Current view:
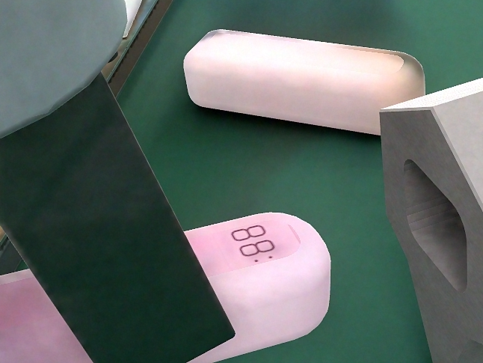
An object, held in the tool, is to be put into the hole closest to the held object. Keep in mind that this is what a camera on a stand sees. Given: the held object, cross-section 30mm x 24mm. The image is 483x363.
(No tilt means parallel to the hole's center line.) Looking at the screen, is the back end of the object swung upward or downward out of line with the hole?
upward
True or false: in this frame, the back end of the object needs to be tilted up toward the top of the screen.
False
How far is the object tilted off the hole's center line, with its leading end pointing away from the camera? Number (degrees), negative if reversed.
+3.8
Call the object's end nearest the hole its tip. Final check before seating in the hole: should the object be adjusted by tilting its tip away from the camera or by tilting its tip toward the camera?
It should be adjusted by tilting its tip 3.8° toward the camera.
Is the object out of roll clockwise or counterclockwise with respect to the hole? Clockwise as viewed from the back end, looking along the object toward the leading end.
clockwise
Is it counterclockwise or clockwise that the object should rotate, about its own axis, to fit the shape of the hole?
counterclockwise
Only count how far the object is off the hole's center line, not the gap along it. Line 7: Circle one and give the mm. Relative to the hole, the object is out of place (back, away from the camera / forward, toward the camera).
Back, away from the camera, 17.4 mm
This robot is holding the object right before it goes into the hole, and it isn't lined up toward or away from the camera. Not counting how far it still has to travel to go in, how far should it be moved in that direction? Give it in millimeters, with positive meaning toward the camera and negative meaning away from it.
+17.4 mm
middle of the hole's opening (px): (434, 224)
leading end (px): (323, 263)
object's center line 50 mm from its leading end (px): (132, 313)
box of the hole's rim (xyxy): [403, 160, 467, 292]
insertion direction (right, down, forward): [0.93, -0.29, 0.25]
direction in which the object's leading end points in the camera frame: [0.93, -0.21, 0.30]
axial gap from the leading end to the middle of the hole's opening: 25.1 mm
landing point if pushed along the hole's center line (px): (412, 232)
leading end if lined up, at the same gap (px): (340, 257)
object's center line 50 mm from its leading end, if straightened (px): (135, 328)
